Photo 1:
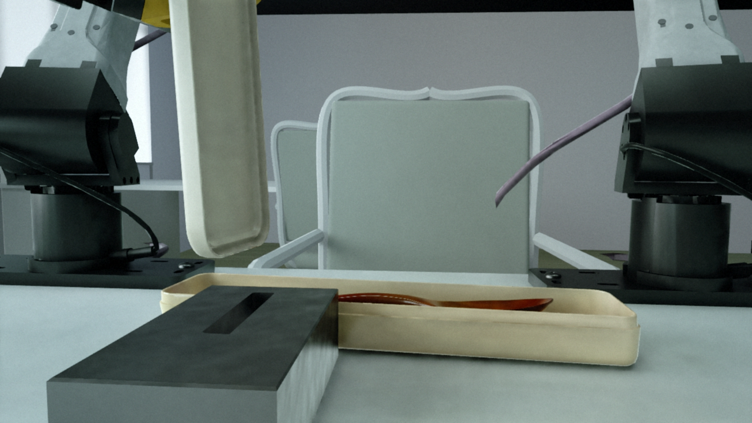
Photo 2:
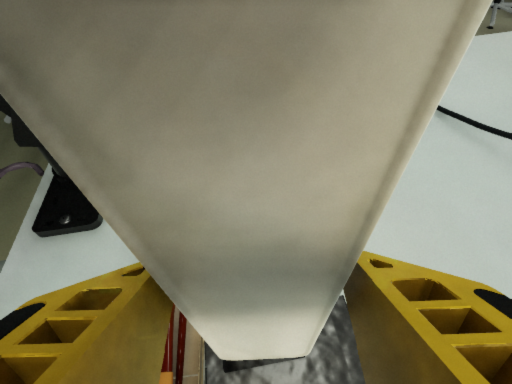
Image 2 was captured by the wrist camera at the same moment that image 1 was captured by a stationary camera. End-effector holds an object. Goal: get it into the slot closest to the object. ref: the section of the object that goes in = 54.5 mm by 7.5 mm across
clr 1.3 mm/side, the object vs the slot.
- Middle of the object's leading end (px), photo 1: [235, 251]
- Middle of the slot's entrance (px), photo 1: [243, 310]
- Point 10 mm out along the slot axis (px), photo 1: [242, 285]
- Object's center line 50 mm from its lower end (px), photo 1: [226, 122]
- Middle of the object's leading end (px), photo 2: [264, 352]
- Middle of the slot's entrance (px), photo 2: [264, 356]
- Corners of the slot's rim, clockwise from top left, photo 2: [222, 356], [302, 341], [306, 357], [223, 373]
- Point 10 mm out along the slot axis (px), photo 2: [263, 353]
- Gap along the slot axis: 23.5 mm
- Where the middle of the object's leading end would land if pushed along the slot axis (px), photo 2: [265, 361]
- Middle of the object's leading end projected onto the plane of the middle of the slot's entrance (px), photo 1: [236, 309]
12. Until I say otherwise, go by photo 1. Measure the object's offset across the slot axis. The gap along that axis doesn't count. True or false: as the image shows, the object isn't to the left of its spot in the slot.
False
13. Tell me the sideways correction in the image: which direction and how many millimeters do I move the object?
Right, 2.7 mm
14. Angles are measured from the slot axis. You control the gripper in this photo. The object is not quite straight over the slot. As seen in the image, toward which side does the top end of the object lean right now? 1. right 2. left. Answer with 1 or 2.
2
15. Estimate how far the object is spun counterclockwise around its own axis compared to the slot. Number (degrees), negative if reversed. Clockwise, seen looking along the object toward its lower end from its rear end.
-7
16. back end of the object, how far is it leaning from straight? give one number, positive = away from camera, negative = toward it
+2°
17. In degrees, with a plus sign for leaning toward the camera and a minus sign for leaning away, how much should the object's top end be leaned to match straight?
+2°
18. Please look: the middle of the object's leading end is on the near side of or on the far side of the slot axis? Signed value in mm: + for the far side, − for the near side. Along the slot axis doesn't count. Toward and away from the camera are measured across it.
0.9
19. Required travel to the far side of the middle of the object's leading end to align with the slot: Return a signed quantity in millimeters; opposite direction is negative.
-0.9
